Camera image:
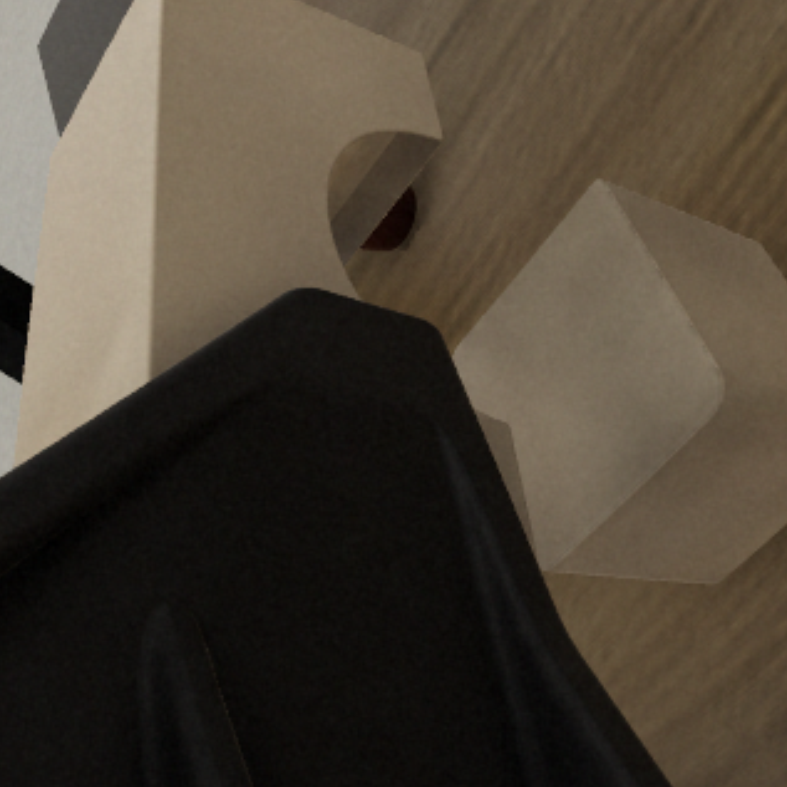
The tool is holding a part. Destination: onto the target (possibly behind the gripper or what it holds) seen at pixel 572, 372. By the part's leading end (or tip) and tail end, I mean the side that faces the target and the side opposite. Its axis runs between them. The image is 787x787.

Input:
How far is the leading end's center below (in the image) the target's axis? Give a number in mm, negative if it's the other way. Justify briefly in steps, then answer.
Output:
Leading end at (385, 374), target at (572, 372)
Gap along the axis ≈ 22.8 mm
Pushed straight on, it lands at (561, 413)
Its miss has a component of 42.4 px down in the image
Scale that way ≈ 9.95 px/mm
Offset = 42.4 / 9.95 = 4.3 mm
Final answer: 4.3

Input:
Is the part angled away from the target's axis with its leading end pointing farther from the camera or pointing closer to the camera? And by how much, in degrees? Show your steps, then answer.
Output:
Leading end at (385, 374)
20 mm back along its center line: (181, 311)
If it were straight, that would be at (190, 330)
The difference has a component of 16.3 px farther from the camera
At about 5.53 px/mm, that's 16.3 / 5.53 = 2.9 mm
Its tail end leans asin(2.9 / 20) = 8° that way, so its leading end points closer to the camera
Final answer: closer, 8°

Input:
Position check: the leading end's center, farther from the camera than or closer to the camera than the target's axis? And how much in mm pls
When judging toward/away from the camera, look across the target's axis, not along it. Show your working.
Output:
Leading end at (385, 374), target at (572, 372)
Gap along the axis ≈ 22.8 mm
Pushed straight on, it lands at (561, 413)
Its miss has a component of 0.8 px farther from the camera
Scale that way ≈ 6.96 px/mm
Offset = 0.8 / 6.96 = 0.1 mm
Final answer: farther, 0.1 mm

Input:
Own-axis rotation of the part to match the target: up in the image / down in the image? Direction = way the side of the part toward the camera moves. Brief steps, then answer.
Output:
Across its leading end, its midline runs from (306, 460) to (477, 272)
Matched to the target, that would run from (307, 472) to (473, 261)
So it's rolled about 6° down in the image
Final answer: up

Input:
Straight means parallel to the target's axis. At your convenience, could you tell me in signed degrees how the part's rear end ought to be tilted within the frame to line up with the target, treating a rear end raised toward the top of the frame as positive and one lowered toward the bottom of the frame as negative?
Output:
-4°

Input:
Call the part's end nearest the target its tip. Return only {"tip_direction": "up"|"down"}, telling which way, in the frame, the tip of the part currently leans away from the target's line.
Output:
{"tip_direction": "down"}

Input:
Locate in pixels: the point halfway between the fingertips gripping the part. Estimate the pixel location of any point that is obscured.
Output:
(247, 441)

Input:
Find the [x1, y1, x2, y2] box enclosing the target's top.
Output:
[444, 173, 734, 577]

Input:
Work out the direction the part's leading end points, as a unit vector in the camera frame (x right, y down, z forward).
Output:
[0.89, 0.32, 0.33]

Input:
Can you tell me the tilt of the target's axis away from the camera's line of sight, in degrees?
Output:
45°

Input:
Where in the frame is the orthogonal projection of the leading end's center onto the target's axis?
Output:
(397, 328)
